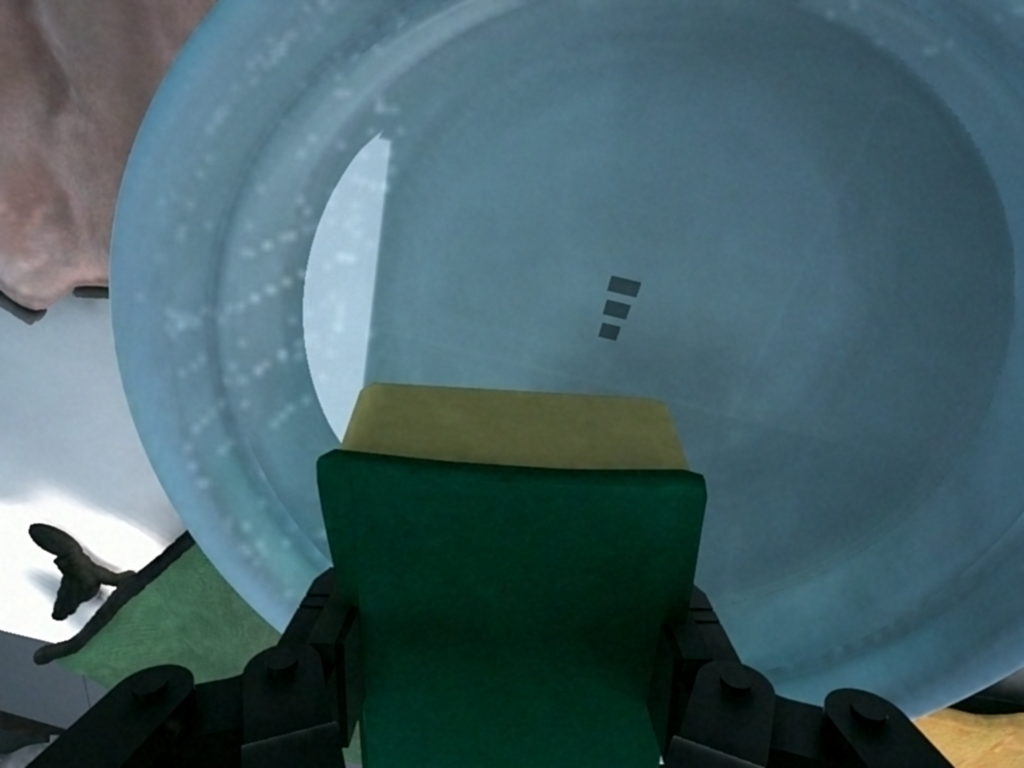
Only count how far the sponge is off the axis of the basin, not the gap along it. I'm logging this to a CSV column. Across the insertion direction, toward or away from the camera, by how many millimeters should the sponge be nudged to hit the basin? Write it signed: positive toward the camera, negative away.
15.4
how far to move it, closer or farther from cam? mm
closer, 15.4 mm
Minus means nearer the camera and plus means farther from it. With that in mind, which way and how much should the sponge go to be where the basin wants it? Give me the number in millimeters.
-15.4 mm
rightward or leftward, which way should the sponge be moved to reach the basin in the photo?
rightward
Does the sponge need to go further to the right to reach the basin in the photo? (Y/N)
Y
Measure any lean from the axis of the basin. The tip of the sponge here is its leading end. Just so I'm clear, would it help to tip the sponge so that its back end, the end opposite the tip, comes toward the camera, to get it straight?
No
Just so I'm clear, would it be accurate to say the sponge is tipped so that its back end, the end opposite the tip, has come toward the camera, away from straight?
Yes
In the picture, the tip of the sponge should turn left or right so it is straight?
right
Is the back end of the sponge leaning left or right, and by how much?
Right, 5°
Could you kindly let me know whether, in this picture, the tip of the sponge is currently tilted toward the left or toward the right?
The tip is tilted toward the left.
